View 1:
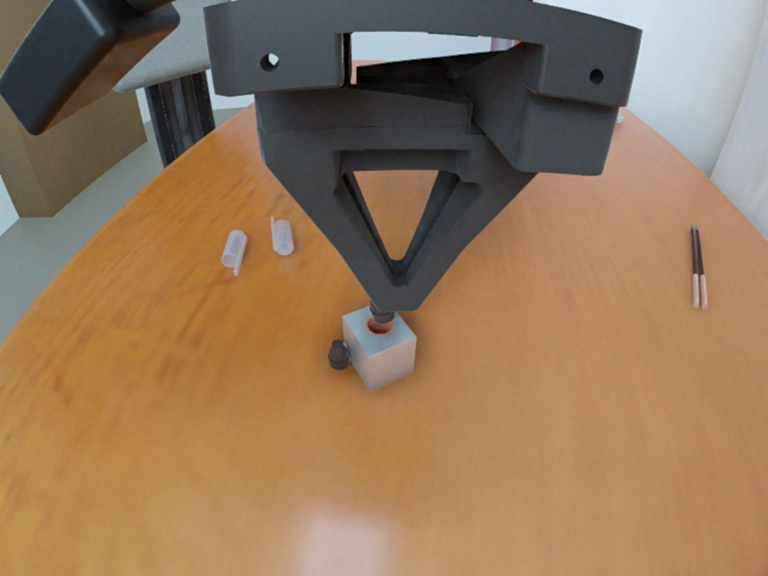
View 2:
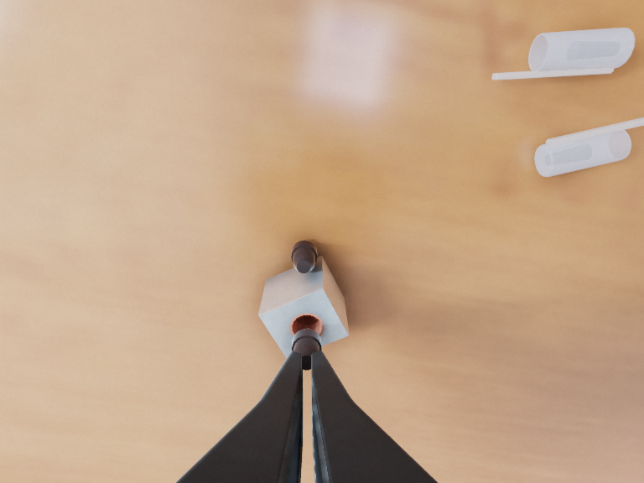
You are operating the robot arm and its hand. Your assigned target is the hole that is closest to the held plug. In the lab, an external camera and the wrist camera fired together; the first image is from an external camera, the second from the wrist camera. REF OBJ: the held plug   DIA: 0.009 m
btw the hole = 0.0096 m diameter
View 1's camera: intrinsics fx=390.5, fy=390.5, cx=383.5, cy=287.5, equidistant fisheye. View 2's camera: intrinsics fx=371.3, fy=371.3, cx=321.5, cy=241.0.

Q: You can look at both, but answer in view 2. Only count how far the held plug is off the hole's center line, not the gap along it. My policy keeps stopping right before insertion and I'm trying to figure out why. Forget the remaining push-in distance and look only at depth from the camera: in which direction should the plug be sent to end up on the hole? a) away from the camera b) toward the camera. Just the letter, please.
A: b
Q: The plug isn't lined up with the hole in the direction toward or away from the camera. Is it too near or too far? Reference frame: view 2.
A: Too far
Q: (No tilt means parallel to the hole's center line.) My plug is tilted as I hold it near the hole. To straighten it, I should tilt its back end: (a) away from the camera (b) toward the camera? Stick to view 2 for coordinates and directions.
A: a
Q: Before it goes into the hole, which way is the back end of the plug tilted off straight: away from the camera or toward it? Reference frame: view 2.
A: The back end is tilted 9° toward the camera.
